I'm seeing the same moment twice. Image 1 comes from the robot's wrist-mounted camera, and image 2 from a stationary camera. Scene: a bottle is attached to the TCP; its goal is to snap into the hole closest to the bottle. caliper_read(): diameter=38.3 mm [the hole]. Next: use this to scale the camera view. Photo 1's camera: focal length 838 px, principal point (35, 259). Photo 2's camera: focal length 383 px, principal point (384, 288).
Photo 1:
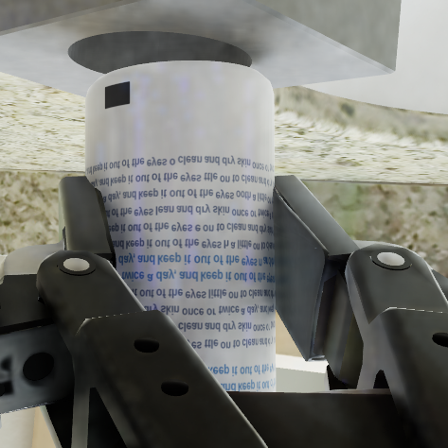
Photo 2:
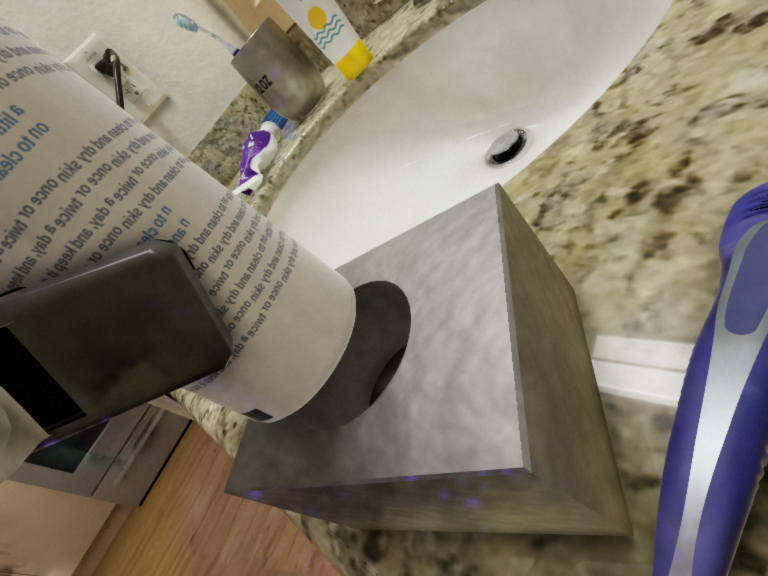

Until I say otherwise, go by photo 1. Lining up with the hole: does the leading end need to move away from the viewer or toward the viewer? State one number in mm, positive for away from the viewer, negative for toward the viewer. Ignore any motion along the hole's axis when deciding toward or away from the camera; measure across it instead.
+5.5
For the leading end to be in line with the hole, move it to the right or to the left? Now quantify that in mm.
4.4 mm left
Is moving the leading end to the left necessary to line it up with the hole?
Yes
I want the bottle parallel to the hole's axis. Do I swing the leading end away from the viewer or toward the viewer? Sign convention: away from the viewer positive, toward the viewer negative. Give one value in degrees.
0
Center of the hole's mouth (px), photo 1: (158, 59)
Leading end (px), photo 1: (177, 80)
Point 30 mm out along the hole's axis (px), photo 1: (145, 200)
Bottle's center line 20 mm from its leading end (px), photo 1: (177, 178)
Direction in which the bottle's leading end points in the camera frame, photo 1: [0.01, -1.00, 0.04]
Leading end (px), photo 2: (308, 349)
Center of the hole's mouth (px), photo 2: (346, 348)
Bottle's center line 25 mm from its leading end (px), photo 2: (213, 292)
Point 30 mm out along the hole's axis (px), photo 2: (238, 279)
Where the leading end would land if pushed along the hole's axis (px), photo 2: (325, 360)
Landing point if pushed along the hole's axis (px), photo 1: (180, 53)
